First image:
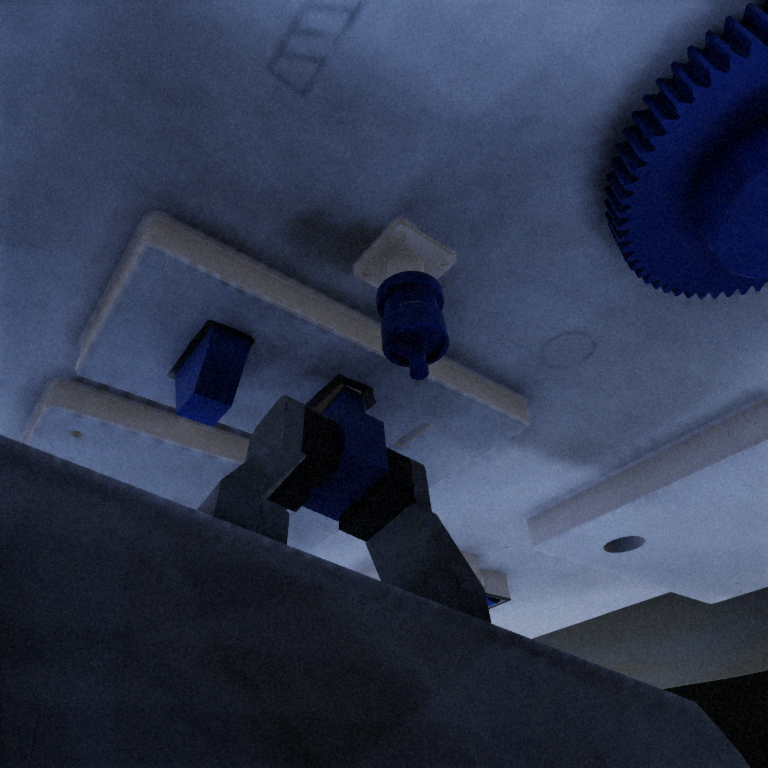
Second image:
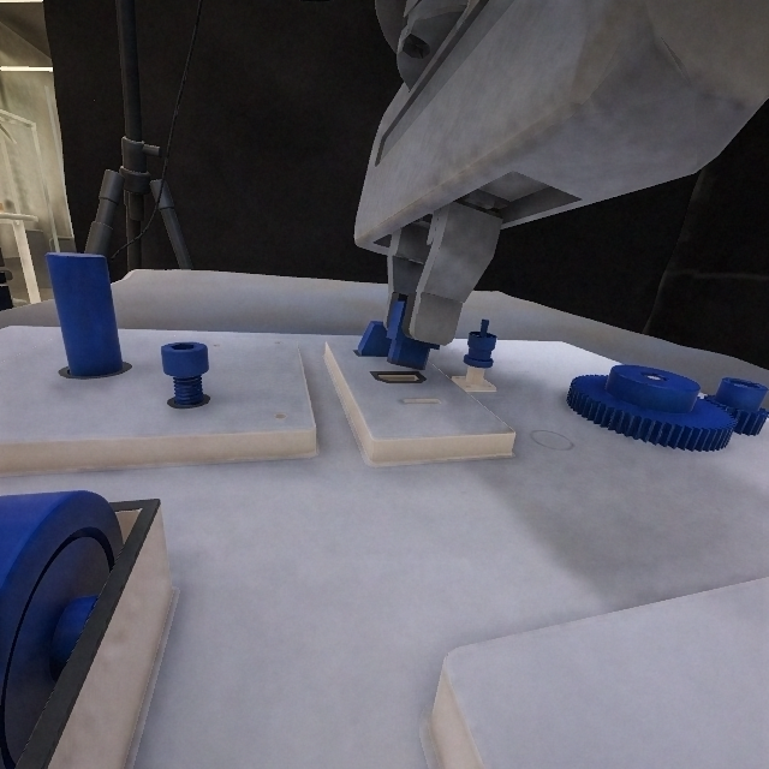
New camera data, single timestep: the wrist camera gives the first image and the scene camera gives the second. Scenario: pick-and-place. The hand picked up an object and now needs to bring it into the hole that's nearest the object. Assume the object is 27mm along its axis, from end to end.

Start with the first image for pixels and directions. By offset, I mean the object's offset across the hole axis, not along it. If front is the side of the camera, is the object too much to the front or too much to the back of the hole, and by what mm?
Too much to the front, 3.5 mm.
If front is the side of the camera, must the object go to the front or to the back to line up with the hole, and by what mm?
To the back, 3.5 mm.
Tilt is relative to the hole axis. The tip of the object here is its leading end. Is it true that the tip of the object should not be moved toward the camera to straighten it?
No
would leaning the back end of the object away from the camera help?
yes
